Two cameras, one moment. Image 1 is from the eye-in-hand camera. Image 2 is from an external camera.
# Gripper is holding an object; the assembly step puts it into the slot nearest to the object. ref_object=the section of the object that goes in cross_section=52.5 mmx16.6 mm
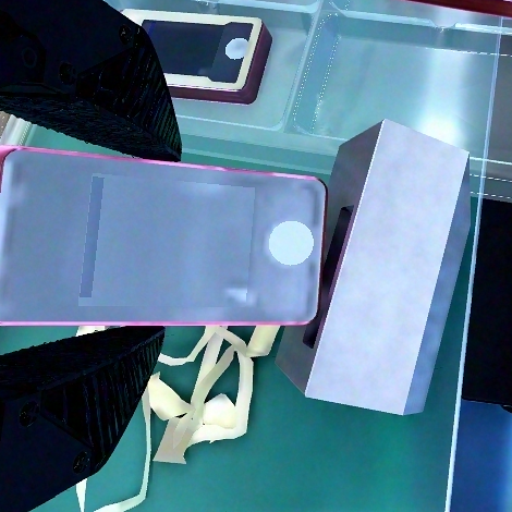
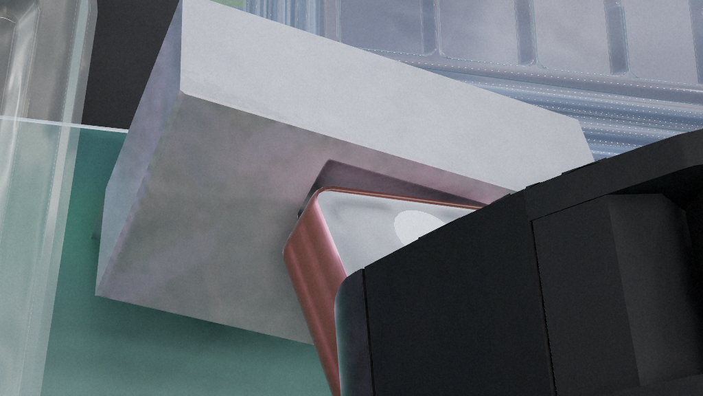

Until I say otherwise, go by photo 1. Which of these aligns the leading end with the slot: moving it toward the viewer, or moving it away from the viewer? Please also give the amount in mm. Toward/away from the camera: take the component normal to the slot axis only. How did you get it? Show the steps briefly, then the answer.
Photo 1: leading end at (319, 250), slot at (327, 274)
Photo 2: leading end at (400, 224), slot at (424, 220)
Let g be the gap along the axis, d the offset away from photo 1's camera, and s the offset downward in photo 1
s ≈ -7.6 mm
In photo 1 it looks 5.3 mm out along the axis: 0.97 g + 0.26 d = 5.3
In photo 2 it looks -5.0 mm across the axis (right is positive): -0.61 d + 0.79 s = -5.0
Solving: g = 5.9 mm, d = -1.6 mm
Answer: 1.6 mm away
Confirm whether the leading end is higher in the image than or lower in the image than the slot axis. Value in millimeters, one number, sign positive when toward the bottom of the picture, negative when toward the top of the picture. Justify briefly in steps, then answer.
Leading end at (319, 250), slot at (327, 274)
Gap along the axis ≈ 6.0 mm
Pushed straight in, it lands at (334, 254)
Its miss has a component of 20.6 px toward the top of the picture
Scale that way ≈ 2.73 px/mm
Offset = 20.6 / 2.73 = 7.5 mm
Answer: -7.5
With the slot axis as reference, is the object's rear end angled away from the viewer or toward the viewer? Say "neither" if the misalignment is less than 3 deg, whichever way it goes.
neither
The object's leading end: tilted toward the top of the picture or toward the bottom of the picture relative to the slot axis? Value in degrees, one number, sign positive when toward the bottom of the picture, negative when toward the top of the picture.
-13
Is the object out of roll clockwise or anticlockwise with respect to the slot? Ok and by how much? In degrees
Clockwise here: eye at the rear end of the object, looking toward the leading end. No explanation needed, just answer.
1 deg clockwise
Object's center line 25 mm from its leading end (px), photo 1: (249, 246)
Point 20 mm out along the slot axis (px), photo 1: (275, 259)
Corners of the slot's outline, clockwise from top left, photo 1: (341, 207), (354, 204), (312, 349), (301, 342)
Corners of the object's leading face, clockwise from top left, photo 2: (314, 181), (511, 207), (474, 261), (282, 241)
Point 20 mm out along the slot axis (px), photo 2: (438, 285)
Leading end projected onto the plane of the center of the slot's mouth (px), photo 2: (396, 205)
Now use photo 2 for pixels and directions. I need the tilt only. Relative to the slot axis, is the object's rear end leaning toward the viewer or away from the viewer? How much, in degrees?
7 deg away
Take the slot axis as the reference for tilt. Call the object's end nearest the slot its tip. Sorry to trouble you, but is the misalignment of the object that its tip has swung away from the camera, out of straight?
No
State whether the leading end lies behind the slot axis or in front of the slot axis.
In front
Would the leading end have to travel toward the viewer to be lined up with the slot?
No
